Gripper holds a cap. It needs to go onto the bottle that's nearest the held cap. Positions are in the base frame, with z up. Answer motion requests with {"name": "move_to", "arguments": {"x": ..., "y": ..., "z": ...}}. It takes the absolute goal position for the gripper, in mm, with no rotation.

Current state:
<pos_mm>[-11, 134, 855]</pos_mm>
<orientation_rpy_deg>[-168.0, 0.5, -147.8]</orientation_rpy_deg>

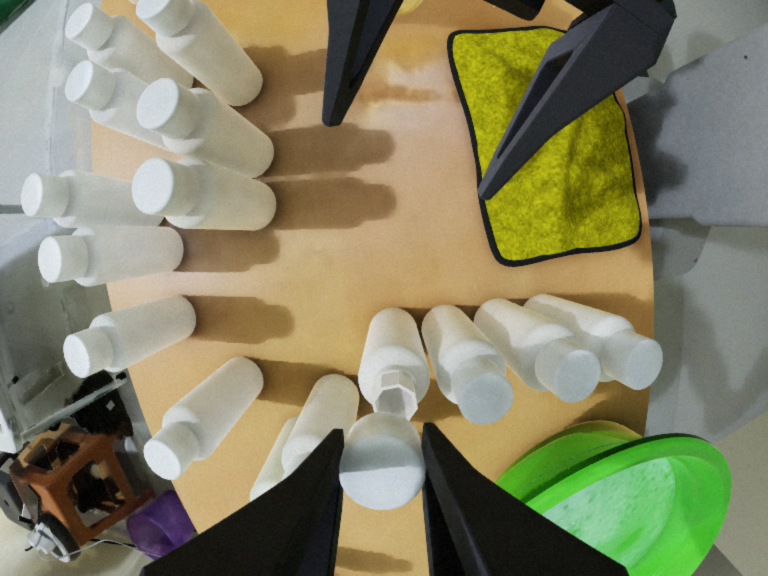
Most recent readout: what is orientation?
[-168.0, 0.5, -147.8]
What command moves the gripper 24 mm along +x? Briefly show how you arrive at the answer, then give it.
Now at [-11, 134, 855]
Move by [24, 0, 0]
x: -11 + 24 = 13
y: 134 + 0 = 134
z: 855 + 0 = 855
Answer: {"name": "move_to", "arguments": {"x": 13, "y": 134, "z": 855}}
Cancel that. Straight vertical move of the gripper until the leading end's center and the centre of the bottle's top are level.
{"name": "move_to", "arguments": {"x": -11, "y": 134, "z": 819}}
